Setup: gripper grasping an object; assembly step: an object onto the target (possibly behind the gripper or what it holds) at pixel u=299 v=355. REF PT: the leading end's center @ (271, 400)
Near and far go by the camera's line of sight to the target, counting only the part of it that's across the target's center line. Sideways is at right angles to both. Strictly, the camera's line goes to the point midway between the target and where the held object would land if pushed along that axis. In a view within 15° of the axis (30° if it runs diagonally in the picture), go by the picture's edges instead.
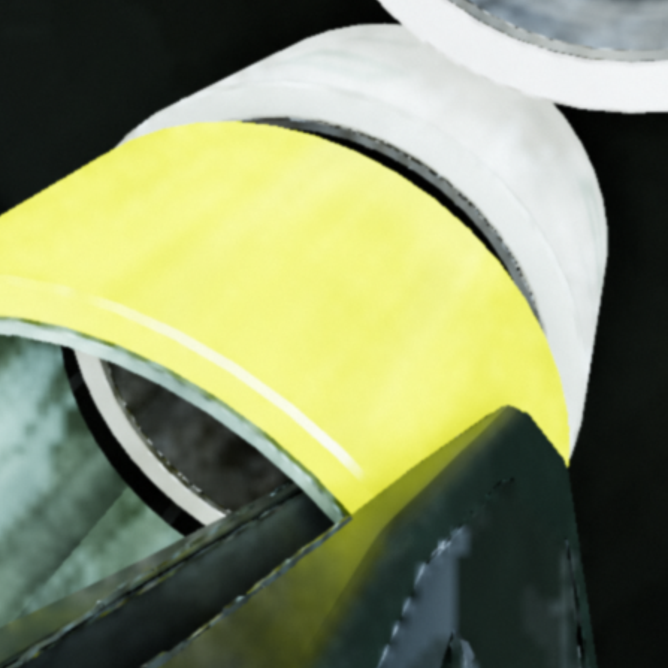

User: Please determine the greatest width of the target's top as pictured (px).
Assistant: 558
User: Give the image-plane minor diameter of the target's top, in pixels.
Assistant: 456
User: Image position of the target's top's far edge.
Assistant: (182, 513)
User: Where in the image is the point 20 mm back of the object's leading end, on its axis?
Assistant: (207, 487)
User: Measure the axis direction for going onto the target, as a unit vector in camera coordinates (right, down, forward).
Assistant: [0.32, -0.34, 0.88]
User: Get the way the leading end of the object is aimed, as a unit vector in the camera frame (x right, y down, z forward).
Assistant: [0.36, -0.40, 0.85]
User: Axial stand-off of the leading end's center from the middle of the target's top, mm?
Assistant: 12.5 mm
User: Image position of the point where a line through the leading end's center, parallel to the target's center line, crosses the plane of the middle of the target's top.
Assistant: (301, 359)
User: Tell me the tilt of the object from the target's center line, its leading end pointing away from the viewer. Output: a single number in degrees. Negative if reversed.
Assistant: -4.1
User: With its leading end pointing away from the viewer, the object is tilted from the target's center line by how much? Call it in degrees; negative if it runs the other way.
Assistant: -4.1
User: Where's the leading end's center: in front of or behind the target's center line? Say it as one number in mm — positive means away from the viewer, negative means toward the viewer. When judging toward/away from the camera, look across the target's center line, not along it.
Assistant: +0.6
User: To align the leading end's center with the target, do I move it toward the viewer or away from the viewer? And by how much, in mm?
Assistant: 0.6 mm toward
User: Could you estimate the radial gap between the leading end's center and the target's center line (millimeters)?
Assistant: 0.9
